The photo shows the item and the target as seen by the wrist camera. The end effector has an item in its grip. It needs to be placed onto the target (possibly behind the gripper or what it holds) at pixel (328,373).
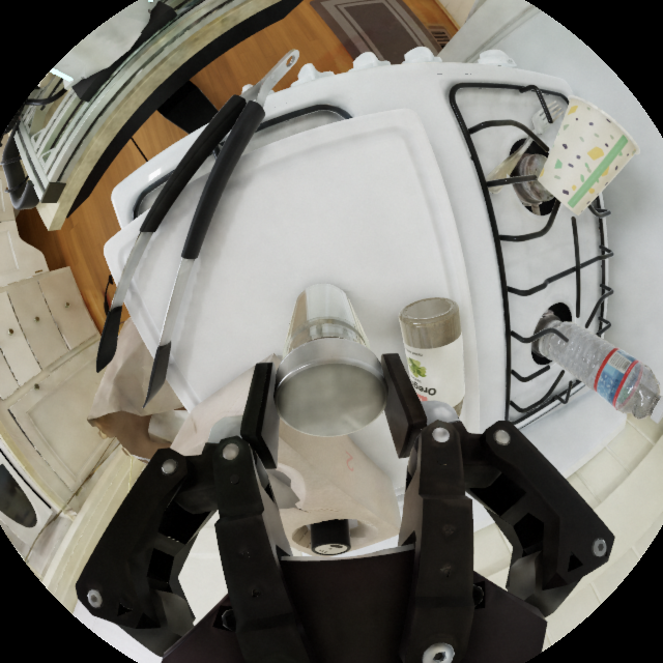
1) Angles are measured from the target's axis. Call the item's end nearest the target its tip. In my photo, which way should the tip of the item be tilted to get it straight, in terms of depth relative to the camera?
Away from the camera
